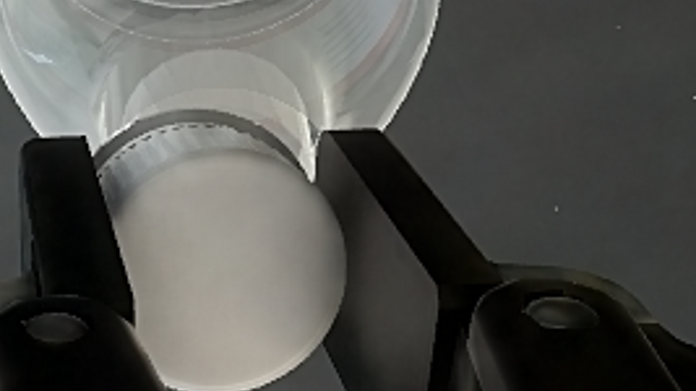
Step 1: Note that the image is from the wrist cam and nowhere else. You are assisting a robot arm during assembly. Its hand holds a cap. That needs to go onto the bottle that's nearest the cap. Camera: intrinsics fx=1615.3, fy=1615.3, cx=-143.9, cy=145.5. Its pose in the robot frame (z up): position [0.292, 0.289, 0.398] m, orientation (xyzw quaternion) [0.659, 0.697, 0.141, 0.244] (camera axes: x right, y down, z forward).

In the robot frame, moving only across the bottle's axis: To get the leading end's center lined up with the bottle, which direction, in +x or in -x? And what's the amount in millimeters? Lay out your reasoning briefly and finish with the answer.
Move right ≈ 3.4 mm, along [-0.16, 0.99, 0.00]
Move away from the camera ≈ 3.6 mm, along [0.99, 0.16, 0.00]
x: 3.4 × -0.16 + 3.6 × 0.99 = 3.0 mm
Final answer: +x, 3.0 mm
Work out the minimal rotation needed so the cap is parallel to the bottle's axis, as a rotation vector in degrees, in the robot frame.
[8, 20, 0]
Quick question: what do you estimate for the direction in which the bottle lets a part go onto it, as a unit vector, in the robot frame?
[0.00, 0.00, -1.00]
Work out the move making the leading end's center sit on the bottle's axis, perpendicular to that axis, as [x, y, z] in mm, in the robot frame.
[3.0, 3.9, 0.0]
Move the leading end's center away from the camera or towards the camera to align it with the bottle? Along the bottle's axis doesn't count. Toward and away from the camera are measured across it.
away
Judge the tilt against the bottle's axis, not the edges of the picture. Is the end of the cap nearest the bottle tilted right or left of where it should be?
left
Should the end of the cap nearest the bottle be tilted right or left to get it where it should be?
right
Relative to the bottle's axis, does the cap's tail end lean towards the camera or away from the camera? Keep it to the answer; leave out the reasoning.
towards
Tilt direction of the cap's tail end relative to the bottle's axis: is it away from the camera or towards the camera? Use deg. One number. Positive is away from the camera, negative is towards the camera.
-18
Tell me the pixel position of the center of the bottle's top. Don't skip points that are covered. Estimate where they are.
[217, 189]
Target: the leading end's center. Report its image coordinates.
[188, 231]
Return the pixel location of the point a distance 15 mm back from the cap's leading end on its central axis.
[216, 271]
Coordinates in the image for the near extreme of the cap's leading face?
[174, 107]
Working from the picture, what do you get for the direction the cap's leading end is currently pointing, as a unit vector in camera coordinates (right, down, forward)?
[0.01, -0.21, 0.98]
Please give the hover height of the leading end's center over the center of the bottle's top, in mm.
13.7 mm
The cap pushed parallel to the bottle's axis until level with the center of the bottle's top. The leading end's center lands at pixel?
[186, 164]
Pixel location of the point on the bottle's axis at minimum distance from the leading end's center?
[221, 257]
